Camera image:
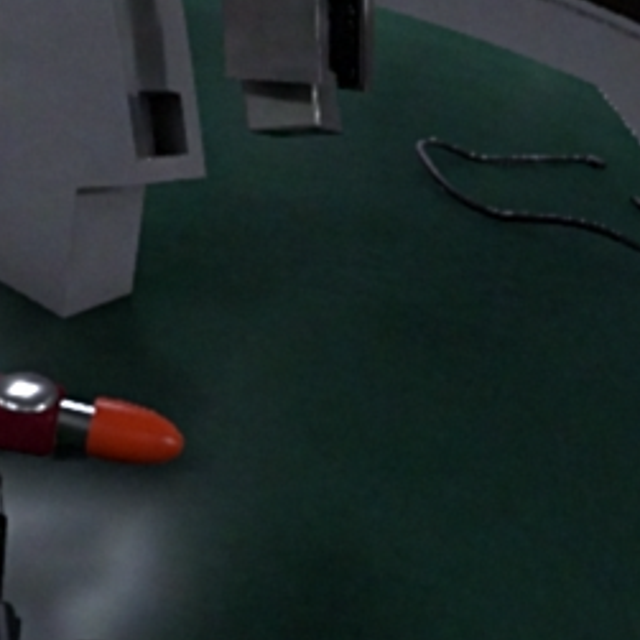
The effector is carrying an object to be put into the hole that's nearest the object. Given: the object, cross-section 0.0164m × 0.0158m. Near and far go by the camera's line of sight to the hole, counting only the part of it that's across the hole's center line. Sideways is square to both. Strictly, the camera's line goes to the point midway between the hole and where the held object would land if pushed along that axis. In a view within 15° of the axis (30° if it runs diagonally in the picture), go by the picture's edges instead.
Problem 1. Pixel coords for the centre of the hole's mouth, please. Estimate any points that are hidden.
(164, 123)
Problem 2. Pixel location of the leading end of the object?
(258, 104)
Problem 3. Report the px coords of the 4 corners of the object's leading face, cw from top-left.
(237, 68), (269, 77), (277, 139), (247, 133)
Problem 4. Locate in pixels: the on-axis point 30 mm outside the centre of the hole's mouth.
(271, 119)
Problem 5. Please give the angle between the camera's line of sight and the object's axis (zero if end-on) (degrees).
66°
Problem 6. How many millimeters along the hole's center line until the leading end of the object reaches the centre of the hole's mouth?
30.0 mm
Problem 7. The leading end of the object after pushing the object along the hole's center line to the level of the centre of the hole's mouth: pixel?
(150, 110)
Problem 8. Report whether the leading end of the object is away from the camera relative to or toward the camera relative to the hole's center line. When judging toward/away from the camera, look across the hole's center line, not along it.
Toward
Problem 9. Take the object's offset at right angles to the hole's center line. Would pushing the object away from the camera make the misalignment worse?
No
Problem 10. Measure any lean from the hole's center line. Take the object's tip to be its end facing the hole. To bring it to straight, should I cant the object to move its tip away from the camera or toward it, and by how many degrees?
Tip away from the camera, 4°
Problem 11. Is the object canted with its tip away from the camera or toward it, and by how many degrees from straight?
Tip toward the camera, 4°
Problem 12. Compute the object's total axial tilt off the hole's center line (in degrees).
6°
